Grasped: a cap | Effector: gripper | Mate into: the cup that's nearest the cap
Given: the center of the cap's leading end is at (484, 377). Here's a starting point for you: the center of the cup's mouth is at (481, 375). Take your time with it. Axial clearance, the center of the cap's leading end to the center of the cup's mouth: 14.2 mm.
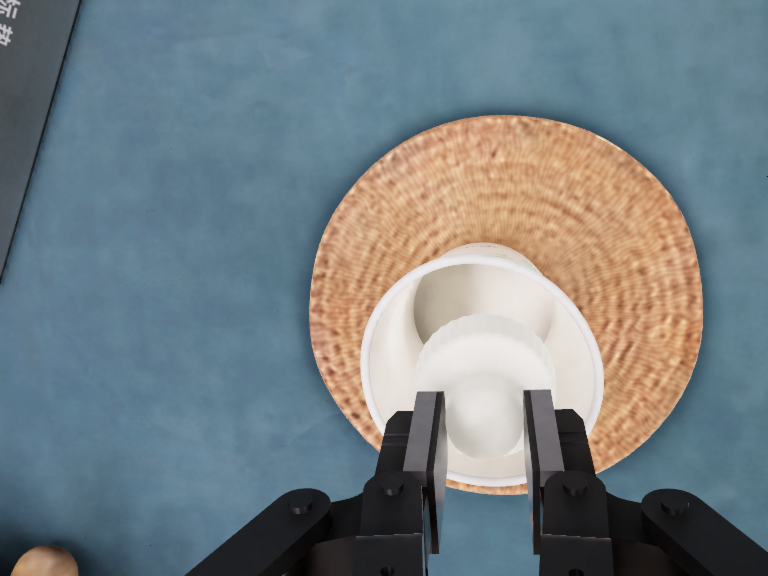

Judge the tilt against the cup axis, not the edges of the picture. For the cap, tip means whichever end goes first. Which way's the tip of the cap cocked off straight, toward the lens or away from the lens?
Toward
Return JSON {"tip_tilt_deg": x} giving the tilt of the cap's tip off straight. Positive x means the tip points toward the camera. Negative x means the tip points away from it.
{"tip_tilt_deg": 7}
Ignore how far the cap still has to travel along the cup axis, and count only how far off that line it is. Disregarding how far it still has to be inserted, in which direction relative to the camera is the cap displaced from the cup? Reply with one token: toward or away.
toward
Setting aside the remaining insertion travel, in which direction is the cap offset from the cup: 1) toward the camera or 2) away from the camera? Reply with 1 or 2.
1
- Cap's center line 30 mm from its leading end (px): (484, 430)
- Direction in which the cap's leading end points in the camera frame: [0.12, -0.34, 0.93]
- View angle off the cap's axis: 26°
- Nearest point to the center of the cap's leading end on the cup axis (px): (480, 392)
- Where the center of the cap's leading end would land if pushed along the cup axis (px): (485, 361)
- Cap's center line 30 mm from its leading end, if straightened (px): (482, 417)
